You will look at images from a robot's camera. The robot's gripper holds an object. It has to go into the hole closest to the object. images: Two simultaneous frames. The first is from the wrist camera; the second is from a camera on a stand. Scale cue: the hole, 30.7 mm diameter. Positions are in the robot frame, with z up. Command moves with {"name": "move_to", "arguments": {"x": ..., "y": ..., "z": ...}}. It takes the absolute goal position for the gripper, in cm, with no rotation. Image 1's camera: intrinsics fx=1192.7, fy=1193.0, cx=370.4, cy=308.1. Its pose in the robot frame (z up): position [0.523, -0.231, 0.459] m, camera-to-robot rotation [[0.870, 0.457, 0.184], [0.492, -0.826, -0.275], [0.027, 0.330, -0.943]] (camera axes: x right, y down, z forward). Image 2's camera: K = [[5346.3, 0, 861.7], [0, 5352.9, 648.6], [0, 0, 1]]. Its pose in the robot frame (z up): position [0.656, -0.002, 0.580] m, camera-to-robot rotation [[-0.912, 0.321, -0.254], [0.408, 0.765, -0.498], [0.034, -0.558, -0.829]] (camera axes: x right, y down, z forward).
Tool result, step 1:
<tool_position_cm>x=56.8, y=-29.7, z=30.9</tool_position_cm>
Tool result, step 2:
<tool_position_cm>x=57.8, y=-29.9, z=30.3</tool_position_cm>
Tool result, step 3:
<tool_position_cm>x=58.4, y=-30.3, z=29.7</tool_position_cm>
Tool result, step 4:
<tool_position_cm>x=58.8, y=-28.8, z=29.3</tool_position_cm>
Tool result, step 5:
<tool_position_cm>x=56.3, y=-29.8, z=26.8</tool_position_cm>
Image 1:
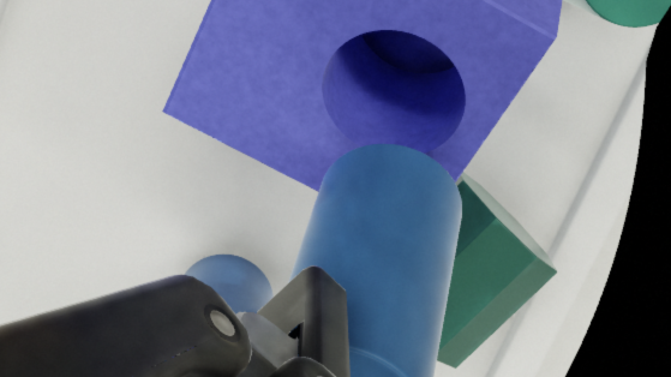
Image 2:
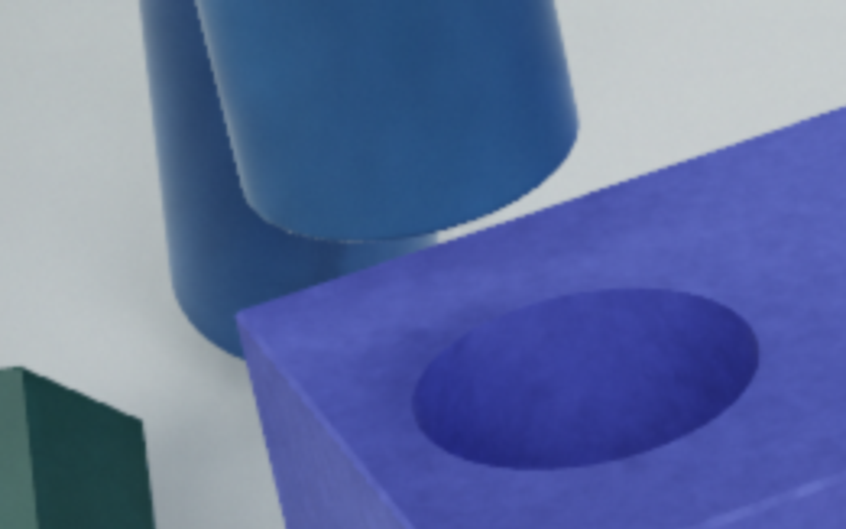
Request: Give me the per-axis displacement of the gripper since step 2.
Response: x=-1.5, y=0.1, z=-3.5
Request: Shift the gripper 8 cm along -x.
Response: {"name": "move_to", "arguments": {"x": 48.3, "y": -29.8, "z": 26.8}}
